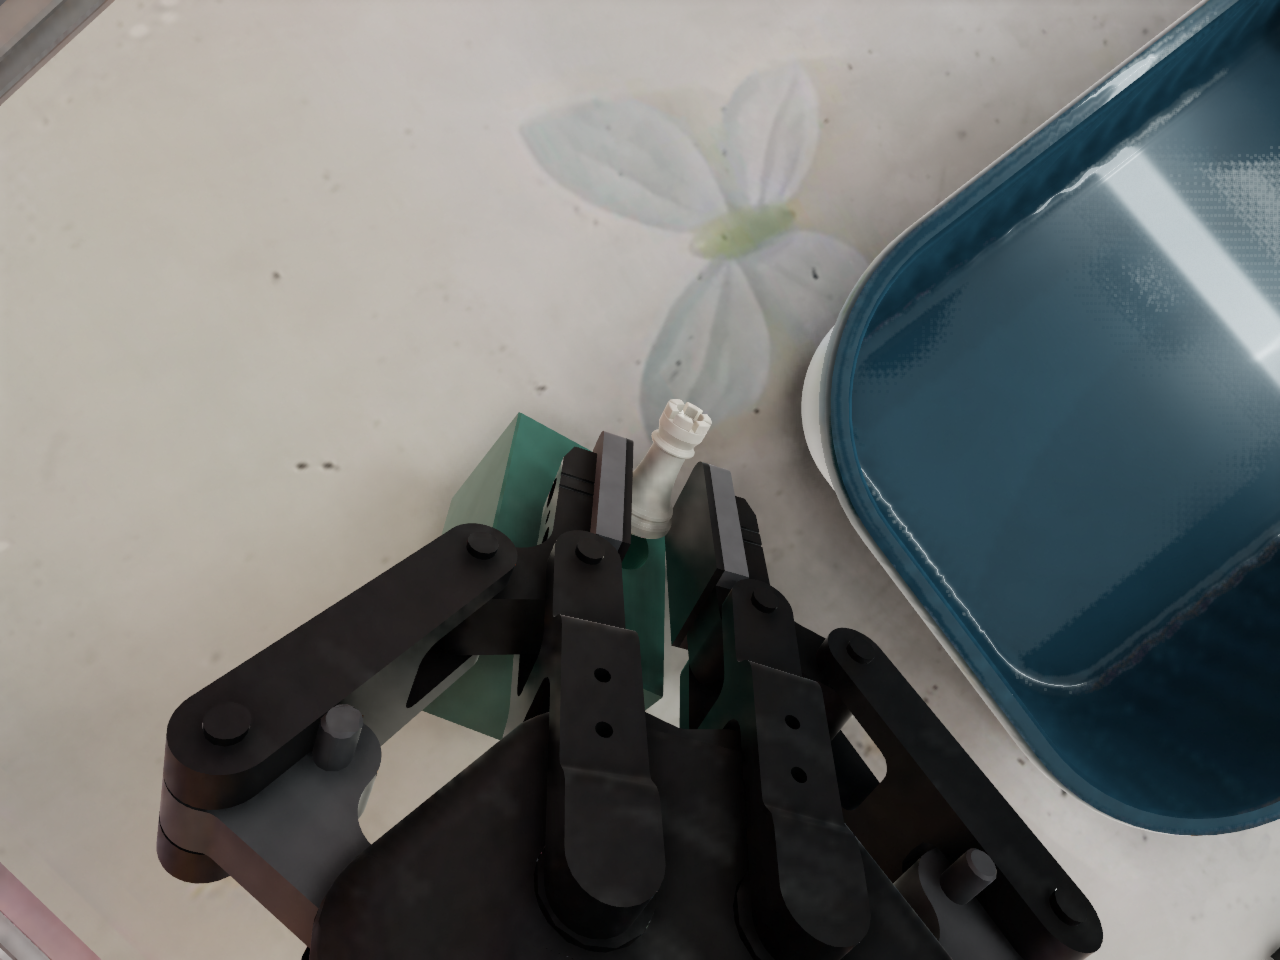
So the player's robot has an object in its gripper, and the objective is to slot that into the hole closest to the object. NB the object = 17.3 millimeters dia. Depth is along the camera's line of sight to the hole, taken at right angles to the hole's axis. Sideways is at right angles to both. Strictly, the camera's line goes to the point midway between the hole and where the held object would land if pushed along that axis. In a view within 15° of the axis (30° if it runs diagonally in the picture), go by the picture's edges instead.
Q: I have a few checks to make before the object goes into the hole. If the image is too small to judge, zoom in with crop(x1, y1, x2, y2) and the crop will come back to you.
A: crop(550, 410, 810, 670)
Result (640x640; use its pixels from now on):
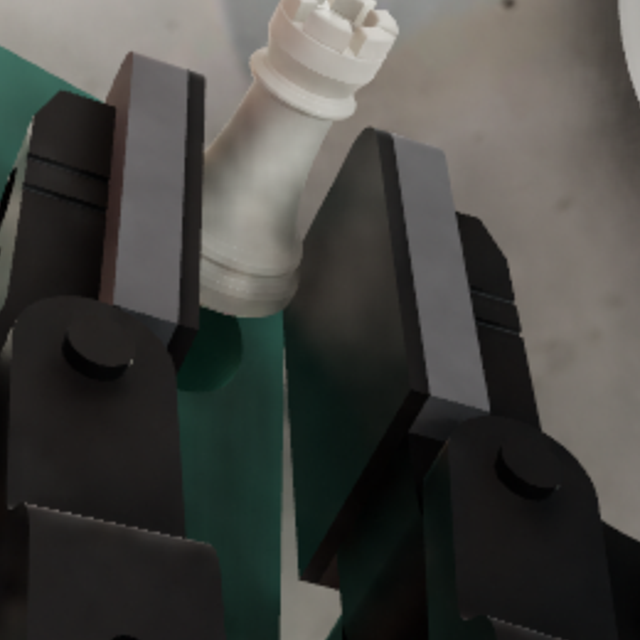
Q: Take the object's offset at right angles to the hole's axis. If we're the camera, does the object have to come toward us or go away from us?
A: away from us
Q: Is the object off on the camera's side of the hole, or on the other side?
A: the camera's side
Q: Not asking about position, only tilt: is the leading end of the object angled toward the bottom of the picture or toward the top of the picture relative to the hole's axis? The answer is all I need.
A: Down
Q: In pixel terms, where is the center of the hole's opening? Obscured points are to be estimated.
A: (163, 309)
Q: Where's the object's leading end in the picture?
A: (205, 262)
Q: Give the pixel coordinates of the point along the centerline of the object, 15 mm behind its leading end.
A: (276, 132)
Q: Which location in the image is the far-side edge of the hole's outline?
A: (204, 269)
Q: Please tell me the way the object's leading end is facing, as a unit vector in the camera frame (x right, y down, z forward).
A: [-0.43, 0.79, 0.44]
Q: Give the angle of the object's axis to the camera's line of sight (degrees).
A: 62
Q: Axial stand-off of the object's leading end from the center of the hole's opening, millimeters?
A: 9.6 mm
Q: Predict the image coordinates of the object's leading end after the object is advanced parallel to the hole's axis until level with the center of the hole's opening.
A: (147, 319)
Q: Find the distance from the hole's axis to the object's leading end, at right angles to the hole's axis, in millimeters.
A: 2.8
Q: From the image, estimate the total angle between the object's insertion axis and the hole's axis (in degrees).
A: 16
